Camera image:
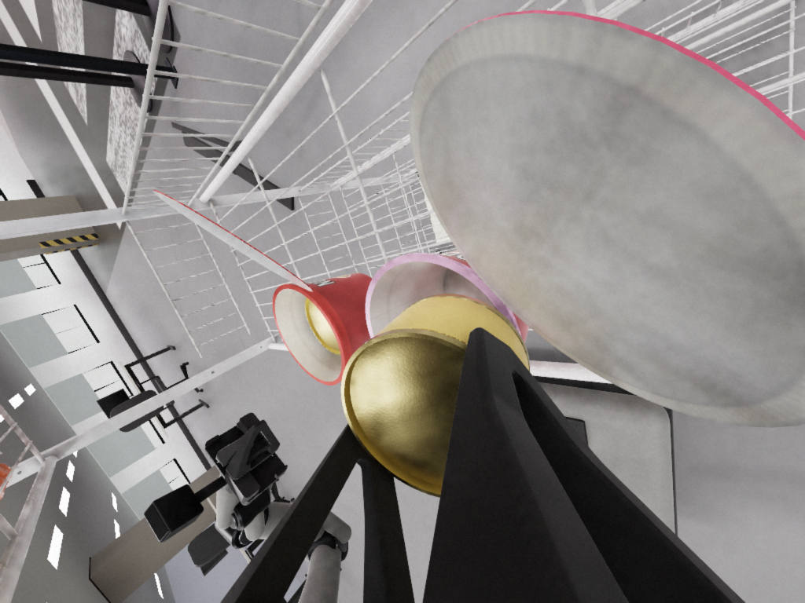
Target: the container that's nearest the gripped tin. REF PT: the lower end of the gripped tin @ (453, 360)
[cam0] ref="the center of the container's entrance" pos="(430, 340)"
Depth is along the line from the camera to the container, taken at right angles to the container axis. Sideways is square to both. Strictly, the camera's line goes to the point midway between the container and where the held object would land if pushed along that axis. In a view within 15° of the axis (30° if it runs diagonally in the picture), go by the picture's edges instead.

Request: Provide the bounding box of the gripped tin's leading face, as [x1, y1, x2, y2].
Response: [390, 293, 529, 420]
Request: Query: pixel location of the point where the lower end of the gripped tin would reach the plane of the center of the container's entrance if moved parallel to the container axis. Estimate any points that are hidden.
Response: (466, 345)
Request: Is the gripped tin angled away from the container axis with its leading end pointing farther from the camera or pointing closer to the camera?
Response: Farther
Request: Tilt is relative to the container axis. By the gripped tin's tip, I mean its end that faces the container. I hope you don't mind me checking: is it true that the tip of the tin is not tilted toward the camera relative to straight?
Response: Yes
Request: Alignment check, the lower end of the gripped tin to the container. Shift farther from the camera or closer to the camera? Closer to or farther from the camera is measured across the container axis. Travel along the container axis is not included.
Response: Farther
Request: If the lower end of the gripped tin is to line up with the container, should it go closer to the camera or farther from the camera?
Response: Farther
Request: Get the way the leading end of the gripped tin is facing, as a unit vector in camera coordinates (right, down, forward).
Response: [0.40, -0.31, 0.86]
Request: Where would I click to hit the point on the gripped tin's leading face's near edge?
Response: (500, 312)
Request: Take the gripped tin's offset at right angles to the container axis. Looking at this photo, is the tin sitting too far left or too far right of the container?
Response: It's sitting too far right.
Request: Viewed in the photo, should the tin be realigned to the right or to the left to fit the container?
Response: Left
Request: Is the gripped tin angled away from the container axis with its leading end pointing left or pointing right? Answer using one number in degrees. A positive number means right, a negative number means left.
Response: -7
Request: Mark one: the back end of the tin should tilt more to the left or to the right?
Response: left
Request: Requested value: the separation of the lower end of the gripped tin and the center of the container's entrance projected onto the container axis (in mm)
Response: 13.8 mm
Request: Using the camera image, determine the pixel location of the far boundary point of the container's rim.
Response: (398, 376)
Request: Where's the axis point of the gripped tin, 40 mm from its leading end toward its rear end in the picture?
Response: (421, 421)
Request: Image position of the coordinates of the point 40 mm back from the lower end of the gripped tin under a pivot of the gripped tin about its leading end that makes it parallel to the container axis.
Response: (397, 423)
